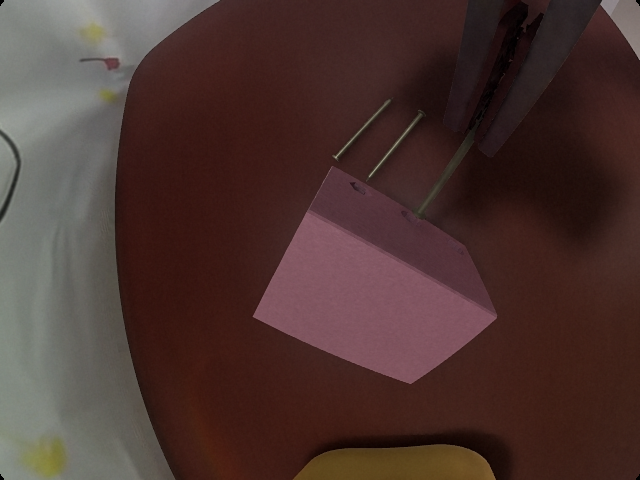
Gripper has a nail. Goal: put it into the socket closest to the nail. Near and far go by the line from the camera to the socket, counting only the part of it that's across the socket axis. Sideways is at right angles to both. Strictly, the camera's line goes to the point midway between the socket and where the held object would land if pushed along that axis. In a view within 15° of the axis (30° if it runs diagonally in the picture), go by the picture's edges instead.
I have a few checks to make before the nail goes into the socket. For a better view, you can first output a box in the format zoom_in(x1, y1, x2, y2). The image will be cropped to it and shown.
zoom_in(360, 150, 460, 250)
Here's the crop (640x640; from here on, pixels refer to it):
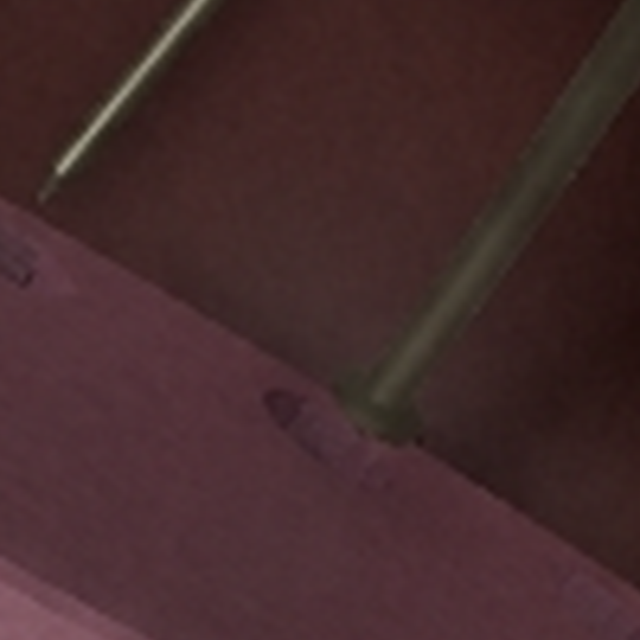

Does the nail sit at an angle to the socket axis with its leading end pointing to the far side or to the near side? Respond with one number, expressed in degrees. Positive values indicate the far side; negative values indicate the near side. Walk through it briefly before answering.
If it were straight, the nail would be seen about 75° from end-on
It's seen about 64° from end-on
Its back end leans 75 - 64 = 11° to the near side, so its leading end points to the far side
So: 11
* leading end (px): [372, 410]
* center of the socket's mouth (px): [330, 441]
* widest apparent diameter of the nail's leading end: 100 px
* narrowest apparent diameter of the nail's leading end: 43 px
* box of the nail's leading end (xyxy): [330, 375, 414, 446]
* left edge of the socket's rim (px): [263, 389]

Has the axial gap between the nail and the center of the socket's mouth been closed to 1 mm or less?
no
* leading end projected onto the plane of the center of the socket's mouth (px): [338, 456]
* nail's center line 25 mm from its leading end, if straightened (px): [619, 61]
